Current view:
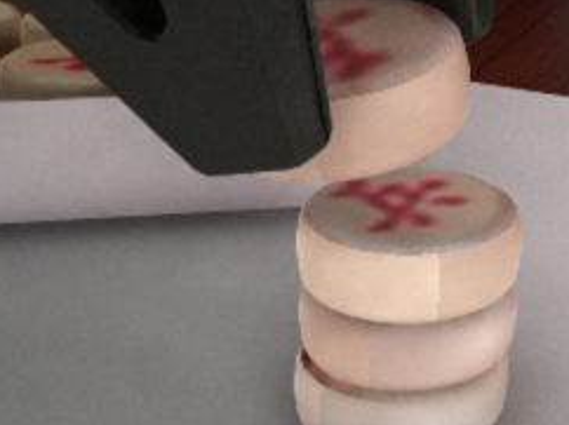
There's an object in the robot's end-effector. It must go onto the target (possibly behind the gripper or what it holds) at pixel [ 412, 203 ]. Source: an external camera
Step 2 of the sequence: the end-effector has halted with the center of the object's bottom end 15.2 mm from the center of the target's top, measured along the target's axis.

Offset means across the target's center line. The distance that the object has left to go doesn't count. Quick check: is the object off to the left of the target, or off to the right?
It's off to the left.
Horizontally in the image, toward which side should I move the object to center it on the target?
The right.
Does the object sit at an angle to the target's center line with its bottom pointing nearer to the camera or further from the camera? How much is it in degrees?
8° further
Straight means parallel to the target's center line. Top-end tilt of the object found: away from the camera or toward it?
The top end is tilted 8° toward the camera.
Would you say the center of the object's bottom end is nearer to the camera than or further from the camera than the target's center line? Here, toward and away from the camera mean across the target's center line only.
Nearer
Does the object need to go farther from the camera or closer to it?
Farther from the camera, by 12.4 mm.
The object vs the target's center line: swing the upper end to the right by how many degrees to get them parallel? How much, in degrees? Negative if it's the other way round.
7
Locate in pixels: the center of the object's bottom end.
(345, 123)
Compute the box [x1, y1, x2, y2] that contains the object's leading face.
[213, 67, 470, 190]
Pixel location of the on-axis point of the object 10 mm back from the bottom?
(330, 37)
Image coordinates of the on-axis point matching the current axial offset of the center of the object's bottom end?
(413, 86)
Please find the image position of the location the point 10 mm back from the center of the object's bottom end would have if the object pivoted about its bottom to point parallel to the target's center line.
(344, 32)
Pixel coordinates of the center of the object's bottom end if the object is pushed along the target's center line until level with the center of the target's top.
(346, 251)
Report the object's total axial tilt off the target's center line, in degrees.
11
